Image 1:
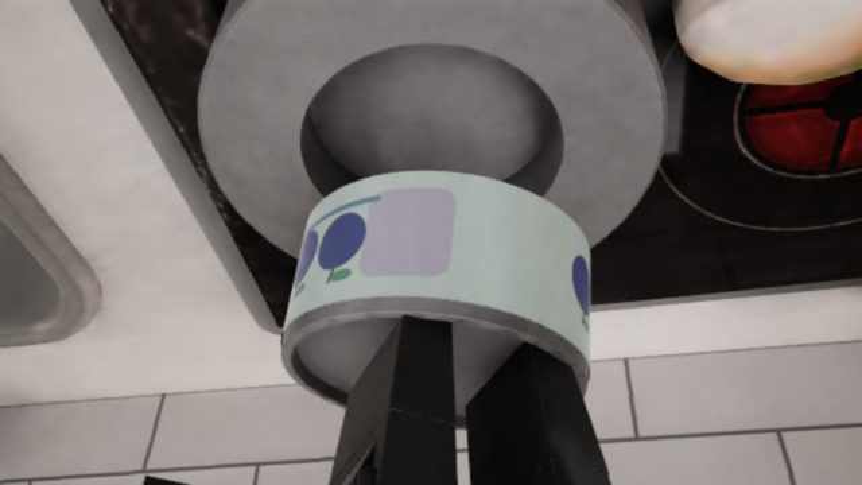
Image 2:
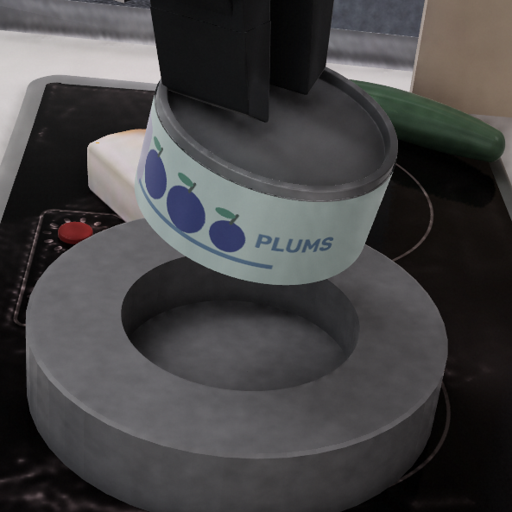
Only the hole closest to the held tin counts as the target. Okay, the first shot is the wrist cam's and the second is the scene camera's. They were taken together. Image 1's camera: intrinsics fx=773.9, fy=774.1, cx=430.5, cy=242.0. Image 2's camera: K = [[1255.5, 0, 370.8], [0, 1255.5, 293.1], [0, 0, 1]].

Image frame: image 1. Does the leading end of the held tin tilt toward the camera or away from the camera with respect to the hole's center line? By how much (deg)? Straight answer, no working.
10 deg toward
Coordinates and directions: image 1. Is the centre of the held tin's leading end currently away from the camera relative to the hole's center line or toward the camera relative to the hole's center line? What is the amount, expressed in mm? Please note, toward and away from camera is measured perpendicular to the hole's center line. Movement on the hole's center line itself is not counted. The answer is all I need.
0.6 mm toward
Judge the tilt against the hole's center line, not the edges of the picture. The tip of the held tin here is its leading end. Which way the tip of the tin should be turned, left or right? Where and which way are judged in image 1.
It should be turned to the left.
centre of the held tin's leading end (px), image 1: (446, 255)
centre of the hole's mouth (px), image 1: (431, 154)
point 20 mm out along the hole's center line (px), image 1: (430, 211)
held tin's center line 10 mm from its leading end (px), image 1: (441, 294)
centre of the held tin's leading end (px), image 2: (252, 204)
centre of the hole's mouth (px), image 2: (242, 316)
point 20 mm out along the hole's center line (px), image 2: (248, 256)
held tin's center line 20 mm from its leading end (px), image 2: (271, 145)
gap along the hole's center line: 34.3 mm
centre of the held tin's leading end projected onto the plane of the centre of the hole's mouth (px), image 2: (242, 308)
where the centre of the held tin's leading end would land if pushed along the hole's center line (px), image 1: (446, 153)
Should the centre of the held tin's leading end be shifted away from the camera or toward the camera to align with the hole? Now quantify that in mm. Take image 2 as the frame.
3.9 mm toward
